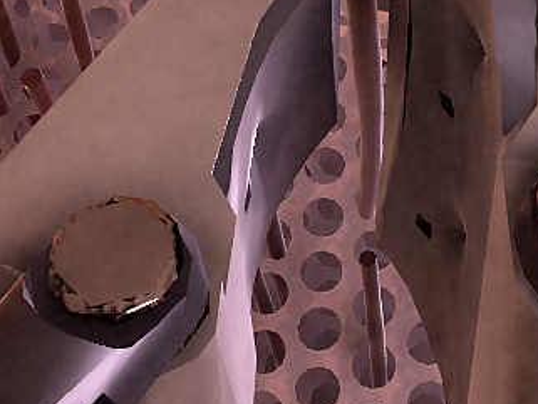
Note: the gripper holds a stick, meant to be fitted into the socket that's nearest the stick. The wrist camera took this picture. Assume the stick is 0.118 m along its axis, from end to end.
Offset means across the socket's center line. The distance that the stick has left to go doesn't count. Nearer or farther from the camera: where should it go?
farther
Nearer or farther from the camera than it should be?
nearer
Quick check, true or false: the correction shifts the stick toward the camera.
False
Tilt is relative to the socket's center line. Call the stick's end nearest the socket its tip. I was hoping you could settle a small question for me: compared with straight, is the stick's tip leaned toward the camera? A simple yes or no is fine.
No
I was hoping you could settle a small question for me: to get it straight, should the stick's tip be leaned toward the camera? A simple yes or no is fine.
Yes
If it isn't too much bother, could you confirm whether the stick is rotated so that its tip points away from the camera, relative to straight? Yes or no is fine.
Yes
